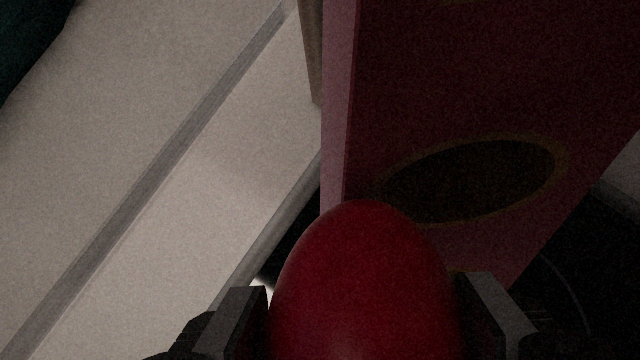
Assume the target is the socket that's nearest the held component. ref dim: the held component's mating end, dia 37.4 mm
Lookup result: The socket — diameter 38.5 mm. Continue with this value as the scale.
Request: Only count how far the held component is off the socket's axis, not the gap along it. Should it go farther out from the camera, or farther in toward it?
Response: Farther out from the camera, 6.6 mm.

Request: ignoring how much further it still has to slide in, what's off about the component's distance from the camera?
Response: it's too close

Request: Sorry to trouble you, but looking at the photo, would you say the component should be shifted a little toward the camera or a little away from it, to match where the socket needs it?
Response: away

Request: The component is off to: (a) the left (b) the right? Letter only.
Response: a

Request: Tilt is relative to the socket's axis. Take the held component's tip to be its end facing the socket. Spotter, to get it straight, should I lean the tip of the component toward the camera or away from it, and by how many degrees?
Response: Toward the camera, 2°

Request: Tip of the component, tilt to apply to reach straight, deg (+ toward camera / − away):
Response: 2°

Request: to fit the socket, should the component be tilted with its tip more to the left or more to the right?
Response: left

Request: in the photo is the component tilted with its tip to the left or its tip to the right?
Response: right
